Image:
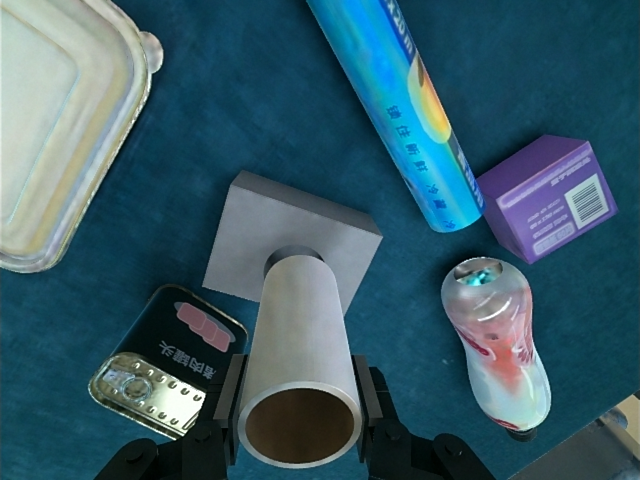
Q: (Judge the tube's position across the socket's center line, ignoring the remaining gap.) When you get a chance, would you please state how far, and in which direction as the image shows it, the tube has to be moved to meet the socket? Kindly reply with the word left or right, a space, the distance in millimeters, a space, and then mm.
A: left 4 mm

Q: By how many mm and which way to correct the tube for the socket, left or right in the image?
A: 4 mm left

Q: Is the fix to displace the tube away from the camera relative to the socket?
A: Yes

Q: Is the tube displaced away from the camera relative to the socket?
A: No

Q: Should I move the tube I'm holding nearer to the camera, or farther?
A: I should move it farther.
